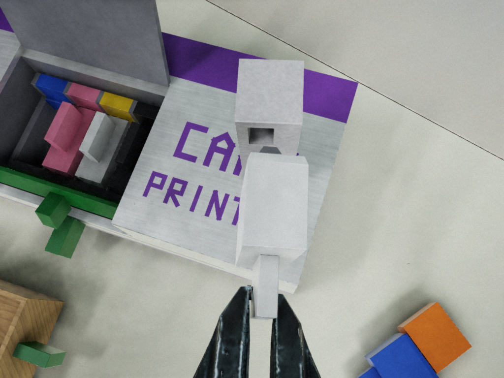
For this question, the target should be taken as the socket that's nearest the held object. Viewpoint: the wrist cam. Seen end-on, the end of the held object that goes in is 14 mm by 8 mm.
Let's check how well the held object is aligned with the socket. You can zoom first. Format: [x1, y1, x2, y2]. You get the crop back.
[170, 70, 390, 290]
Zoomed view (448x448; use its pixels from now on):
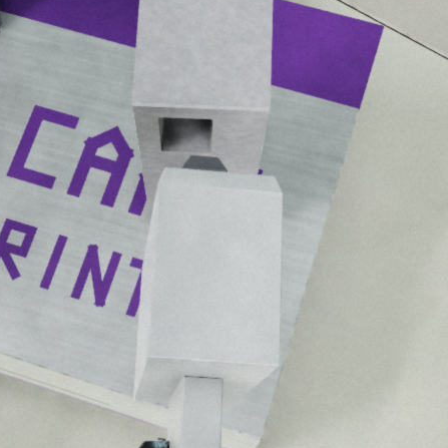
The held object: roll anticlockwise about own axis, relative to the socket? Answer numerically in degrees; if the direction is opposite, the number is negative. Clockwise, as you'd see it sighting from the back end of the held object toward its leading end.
-6
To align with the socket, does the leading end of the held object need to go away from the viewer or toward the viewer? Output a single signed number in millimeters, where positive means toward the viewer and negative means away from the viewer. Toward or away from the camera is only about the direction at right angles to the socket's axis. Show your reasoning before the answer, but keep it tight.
Leading end at (200, 167), socket at (185, 135)
Gap along the axis ≈ 9.9 mm
Pushed straight in, it lands at (203, 117)
Its miss has a component of 19.4 px toward the viewer
Scale that way ≈ 2.19 px/mm
Offset = 19.4 / 2.19 = 8.9 mm
=> -8.9
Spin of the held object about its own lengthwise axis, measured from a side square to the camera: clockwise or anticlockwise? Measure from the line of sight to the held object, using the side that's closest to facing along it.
clockwise
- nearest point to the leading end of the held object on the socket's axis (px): (183, 183)
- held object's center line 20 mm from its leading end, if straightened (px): (195, 274)
